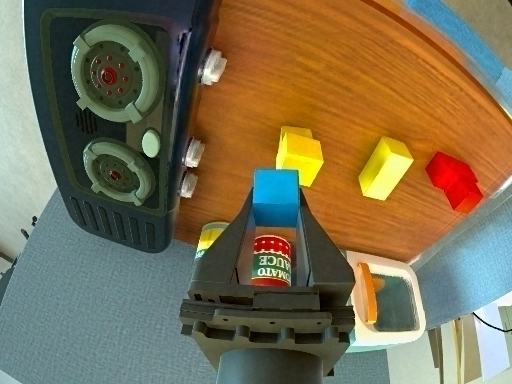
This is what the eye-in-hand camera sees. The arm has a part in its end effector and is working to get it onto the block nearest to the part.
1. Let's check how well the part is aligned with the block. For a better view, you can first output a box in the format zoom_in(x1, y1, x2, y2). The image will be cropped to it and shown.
zoom_in(190, 110, 350, 270)
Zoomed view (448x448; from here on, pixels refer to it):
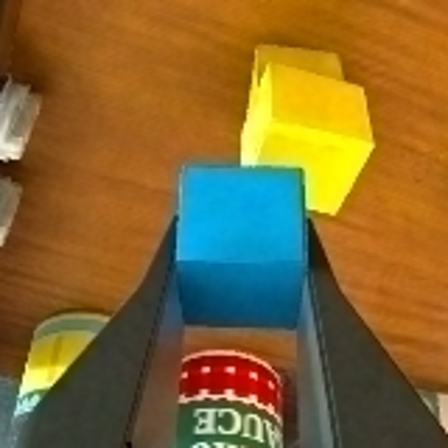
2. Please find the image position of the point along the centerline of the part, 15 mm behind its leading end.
(240, 249)
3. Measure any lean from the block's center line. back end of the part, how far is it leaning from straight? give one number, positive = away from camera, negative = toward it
+6°
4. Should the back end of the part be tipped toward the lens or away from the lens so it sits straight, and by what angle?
Toward the lens, 6°
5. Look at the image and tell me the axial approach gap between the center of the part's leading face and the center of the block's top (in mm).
20.0
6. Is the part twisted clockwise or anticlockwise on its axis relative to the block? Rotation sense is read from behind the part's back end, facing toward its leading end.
Anticlockwise
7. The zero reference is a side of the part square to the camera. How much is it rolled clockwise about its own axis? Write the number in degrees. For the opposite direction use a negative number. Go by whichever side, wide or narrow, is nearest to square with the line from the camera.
0
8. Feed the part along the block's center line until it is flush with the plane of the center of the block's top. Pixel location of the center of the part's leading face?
(244, 151)
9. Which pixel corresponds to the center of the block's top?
(305, 170)
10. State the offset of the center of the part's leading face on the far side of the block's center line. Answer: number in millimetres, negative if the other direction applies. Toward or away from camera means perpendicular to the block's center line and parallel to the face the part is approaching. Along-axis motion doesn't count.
-6.8
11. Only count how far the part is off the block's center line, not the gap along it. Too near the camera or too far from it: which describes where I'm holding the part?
Too near the camera.
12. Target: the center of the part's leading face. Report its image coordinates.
(242, 201)
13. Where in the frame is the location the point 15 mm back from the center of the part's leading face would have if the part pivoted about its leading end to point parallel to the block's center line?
(240, 245)
